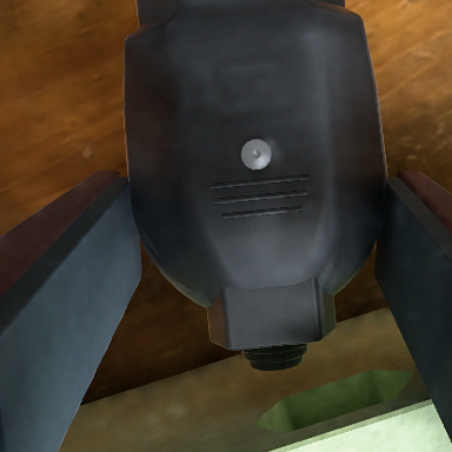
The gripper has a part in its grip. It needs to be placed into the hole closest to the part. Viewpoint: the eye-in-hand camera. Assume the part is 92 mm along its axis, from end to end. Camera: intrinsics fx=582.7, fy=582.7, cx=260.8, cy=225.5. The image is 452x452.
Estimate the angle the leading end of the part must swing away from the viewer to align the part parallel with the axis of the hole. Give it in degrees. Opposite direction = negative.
-6
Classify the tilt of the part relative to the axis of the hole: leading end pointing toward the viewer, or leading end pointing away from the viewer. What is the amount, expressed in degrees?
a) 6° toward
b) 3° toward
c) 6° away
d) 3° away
c
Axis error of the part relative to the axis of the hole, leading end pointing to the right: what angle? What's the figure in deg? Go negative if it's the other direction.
-12
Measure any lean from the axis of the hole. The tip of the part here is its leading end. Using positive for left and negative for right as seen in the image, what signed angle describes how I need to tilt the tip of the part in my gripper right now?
-12°
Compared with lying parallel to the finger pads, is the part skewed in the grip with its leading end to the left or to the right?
right
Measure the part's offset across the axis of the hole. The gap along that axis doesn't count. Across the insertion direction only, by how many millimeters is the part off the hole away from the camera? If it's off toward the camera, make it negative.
+11.2 mm
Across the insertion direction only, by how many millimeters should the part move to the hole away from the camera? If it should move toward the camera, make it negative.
-11.2 mm
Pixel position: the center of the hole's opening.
(333, 398)
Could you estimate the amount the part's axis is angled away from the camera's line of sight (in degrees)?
74°
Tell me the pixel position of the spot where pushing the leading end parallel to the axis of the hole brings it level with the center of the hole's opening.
(286, 395)
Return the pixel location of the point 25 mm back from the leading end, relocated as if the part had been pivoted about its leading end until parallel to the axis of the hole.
(233, 229)
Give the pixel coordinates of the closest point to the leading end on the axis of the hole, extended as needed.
(321, 361)
